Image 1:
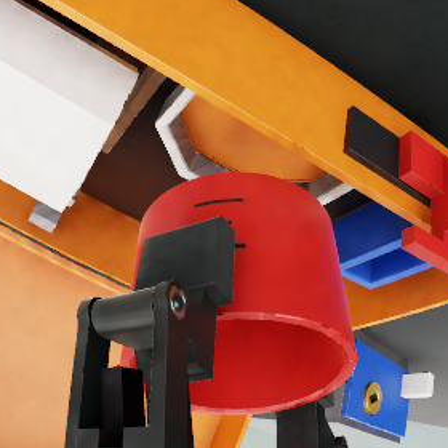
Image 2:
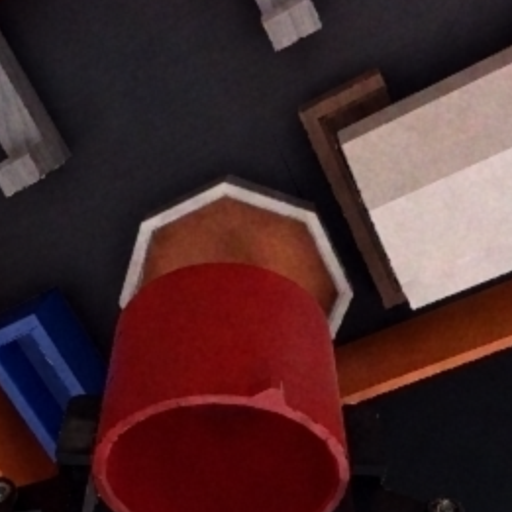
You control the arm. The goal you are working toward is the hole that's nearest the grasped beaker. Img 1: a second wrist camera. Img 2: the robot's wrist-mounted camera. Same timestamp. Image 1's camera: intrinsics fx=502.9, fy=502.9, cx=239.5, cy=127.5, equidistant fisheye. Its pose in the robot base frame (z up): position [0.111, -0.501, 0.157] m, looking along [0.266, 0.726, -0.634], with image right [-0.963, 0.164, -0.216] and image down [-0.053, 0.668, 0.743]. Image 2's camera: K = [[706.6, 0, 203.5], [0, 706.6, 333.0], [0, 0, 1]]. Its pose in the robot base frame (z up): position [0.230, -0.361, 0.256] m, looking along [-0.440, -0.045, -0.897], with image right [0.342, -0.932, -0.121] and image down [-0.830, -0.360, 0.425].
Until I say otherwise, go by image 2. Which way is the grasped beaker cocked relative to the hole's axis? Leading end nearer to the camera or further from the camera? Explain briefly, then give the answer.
If it were straight, the grasped beaker would be seen about 27° from end-on
It's seen about 45° from end-on
Its tail end leans 45 - 27 = 18° further from the camera, so its leading end points nearer to the camera
So: nearer

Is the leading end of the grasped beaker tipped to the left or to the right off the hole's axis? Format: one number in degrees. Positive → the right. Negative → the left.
-8

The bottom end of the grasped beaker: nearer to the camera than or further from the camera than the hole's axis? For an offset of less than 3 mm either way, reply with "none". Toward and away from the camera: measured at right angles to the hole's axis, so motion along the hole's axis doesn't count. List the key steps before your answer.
Image 2: leading end at (222, 346), hole at (233, 299)
Image 1: leading end at (236, 243), hole at (259, 155)
Let g be the gap along the axis, d the offset away from image 2's camera, and s the offset to the right in image 2
s ≈ -0.1 mm
In image 2 it looks 12.3 mm out along the axis: 0.39 g + 0.92 d = 12.3
In image 1 it looks 26.3 mm out along the axis: 0.8 g - 0.26 d - 0.54 s = 26.3
Solving: g = 32.7 mm, d = -0.5 mm
So: none
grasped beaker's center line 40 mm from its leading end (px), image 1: (238, 367)
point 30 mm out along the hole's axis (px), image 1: (239, 234)
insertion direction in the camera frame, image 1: [0.22, -0.74, 0.63]
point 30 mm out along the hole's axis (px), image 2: (223, 343)
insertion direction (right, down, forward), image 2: [0.12, -0.43, 0.90]
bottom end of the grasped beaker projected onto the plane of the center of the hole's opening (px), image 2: (233, 298)
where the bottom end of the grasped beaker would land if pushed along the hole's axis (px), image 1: (258, 155)

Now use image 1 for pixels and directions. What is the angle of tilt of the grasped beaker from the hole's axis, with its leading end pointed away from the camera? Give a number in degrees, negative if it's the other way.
15
